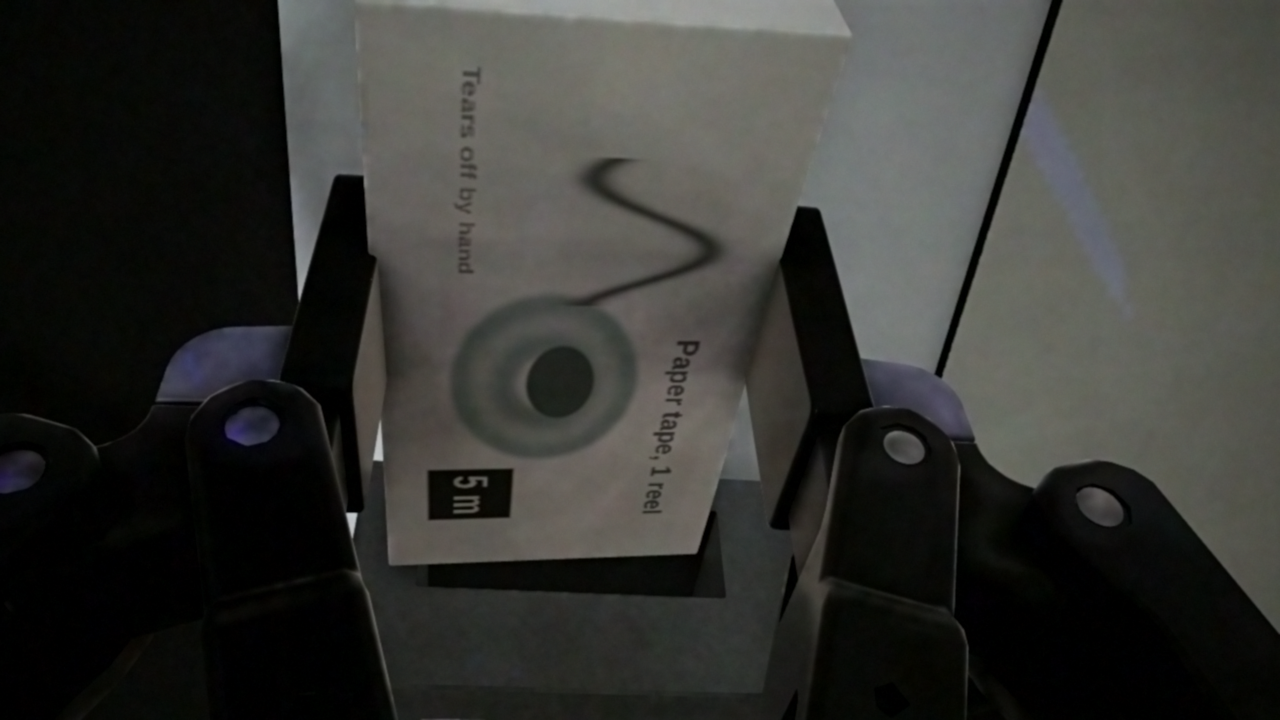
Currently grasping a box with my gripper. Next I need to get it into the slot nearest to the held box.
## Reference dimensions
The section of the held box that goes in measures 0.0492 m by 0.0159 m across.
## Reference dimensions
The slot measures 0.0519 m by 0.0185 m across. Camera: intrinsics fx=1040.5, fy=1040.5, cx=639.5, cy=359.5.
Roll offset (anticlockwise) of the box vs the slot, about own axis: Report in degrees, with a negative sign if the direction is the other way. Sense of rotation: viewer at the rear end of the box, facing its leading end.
6
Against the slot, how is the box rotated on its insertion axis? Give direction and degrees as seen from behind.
Anticlockwise 6°
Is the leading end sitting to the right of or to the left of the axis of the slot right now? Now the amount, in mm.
Left, 5.6 mm
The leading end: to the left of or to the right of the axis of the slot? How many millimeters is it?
Left, 5.6 mm
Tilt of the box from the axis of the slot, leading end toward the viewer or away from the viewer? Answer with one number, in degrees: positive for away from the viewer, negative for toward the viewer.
1
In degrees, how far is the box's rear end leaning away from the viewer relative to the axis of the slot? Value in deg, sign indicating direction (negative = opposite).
-1
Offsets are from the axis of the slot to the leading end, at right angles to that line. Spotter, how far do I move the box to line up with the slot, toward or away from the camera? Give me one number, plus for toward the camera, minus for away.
-2.3 mm
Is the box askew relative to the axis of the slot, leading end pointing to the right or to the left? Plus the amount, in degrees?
0°
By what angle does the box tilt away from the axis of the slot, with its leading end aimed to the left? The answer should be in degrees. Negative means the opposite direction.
0
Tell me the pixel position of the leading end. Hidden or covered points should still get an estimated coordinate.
(544, 520)
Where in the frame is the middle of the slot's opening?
(574, 546)
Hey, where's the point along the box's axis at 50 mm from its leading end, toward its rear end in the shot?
(572, 294)
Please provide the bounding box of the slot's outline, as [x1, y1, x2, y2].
[415, 496, 727, 598]
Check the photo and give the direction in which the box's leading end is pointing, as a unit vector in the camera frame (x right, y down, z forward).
[-0.14, 0.70, 0.70]
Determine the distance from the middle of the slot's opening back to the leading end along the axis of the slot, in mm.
9.4 mm
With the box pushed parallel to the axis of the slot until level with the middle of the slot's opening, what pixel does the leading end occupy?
(540, 553)
